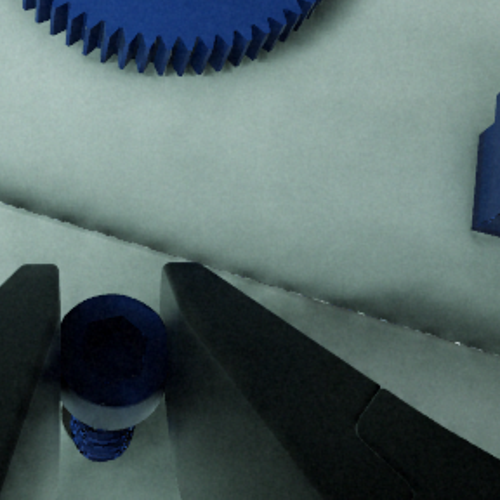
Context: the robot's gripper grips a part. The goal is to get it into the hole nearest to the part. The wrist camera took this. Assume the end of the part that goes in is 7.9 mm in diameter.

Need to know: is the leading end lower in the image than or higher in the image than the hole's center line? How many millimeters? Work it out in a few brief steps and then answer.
Leading end at x=101, y=429, hole at x=97, y=412
Gap along the axis ≈ 2.4 mm
Pushed straight in, it lands at x=99, y=431
Its miss has a component of 19.0 px down in the image
Scale that way ≈ 8.18 px/mm
Offset = 19.0 / 8.18 = 2.3 mm
=> Lower, 2.3 mm
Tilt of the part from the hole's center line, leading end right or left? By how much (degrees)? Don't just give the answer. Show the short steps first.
Leading end at x=101, y=429
20 mm back along its center line: x=109, y=374
If it were straight, that would be at x=116, y=414
The difference has a component of 6.1 px left
At about 9.16 px/mm, that's 6.1 / 9.16 = 0.7 mm
Its back end leans asin(0.7 / 20) = 2° that way, so its leading end points right
=> Right, 2 deg
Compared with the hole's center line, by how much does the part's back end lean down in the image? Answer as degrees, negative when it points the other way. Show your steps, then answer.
Leading end at x=101, y=429
20 mm back along its center line: x=109, y=374
If it were straight, that would be at x=116, y=414
The difference has a component of 40.8 px up in the image
At about 9.58 px/mm, that's 40.8 / 9.58 = 4.3 mm
Its back end leans asin(4.3 / 20) = 12° that way, so its leading end points down in the image
=> -12
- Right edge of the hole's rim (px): x=131, y=412
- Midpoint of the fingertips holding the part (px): x=100, y=309
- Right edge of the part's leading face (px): x=133, y=429
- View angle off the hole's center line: 7 deg
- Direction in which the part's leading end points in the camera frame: [-0.02, 0.59, 0.81]
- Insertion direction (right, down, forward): [-0.06, 0.40, 0.91]
